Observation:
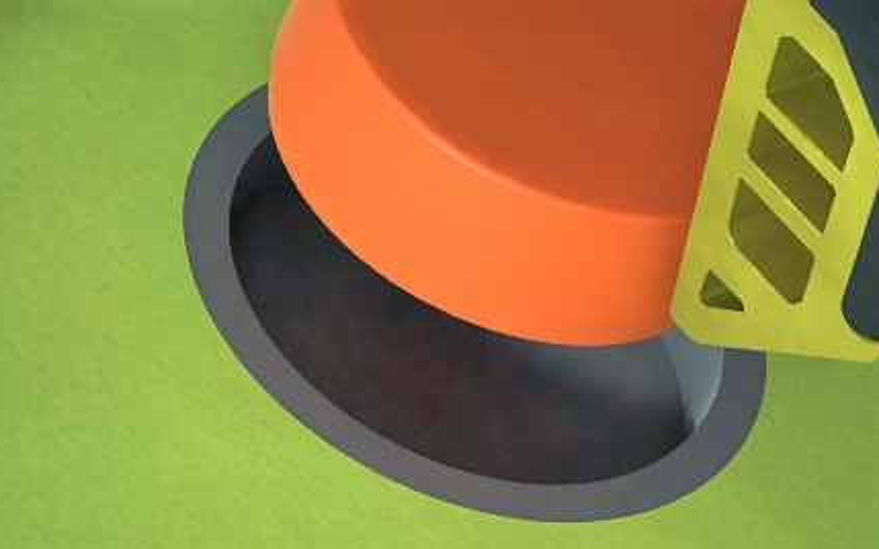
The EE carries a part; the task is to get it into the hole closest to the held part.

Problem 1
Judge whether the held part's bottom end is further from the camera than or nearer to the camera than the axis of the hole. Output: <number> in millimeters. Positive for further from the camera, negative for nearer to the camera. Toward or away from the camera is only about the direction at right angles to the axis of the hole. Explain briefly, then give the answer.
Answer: Leading end at [507, 158], hole at [480, 281]
Gap along the axis ≈ 9.7 mm
Pushed straight in, it lands at [473, 224]
Its miss has a component of 48.0 px further from the camera
Scale that way ≈ 6.67 px/mm
Offset = 48.0 / 6.67 = 7.2 mm
So: 7.2
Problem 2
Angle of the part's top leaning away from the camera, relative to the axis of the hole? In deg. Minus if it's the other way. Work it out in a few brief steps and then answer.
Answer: If it were straight, the part would be seen about 50° from end-on
It's seen about 51° from end-on
Its top leans 51 - 50 = 1° further from the camera, so its leading end points nearer to the camera
So: 1
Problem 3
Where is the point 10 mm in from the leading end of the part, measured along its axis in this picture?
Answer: [543, 87]
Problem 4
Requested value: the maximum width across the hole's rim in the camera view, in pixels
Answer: 525
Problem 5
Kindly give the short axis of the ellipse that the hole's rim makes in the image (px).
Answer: 350
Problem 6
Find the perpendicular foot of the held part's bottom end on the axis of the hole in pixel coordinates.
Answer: [513, 215]
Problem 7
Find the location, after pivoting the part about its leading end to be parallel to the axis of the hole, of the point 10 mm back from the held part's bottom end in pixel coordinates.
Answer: [542, 88]
